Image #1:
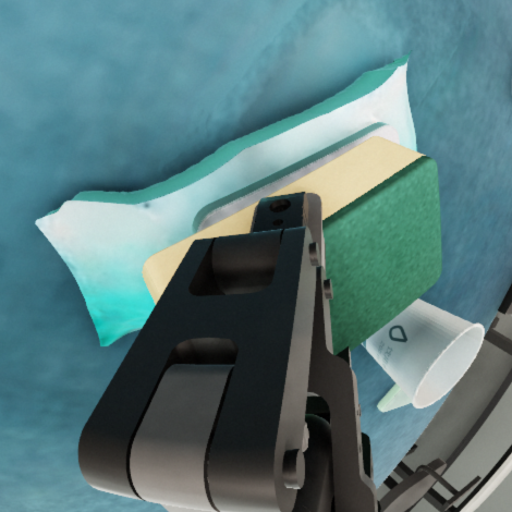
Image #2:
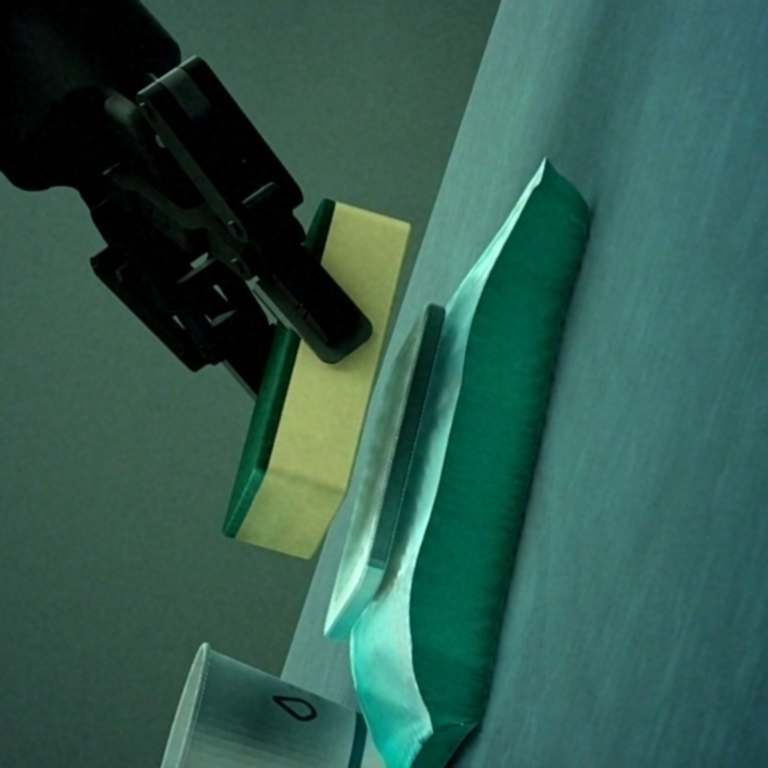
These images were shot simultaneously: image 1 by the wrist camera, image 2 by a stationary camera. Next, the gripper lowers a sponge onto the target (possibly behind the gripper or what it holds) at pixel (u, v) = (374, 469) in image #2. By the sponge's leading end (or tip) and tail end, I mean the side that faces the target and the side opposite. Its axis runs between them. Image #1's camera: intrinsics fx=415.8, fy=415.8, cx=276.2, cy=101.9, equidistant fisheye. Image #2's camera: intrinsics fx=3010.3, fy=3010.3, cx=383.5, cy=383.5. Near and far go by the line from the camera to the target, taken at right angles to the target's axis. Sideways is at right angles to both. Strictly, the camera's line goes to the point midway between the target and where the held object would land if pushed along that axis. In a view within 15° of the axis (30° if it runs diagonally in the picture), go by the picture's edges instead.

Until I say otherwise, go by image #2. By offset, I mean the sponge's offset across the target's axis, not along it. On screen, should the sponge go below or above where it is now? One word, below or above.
below
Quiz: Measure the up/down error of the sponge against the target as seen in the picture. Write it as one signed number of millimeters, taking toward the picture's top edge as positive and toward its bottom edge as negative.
+23.8 mm
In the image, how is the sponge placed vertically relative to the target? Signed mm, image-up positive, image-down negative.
+23.8 mm
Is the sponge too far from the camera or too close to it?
Too far from the camera, by 3.2 mm.
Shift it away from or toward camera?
Toward
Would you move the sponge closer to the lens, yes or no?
Yes
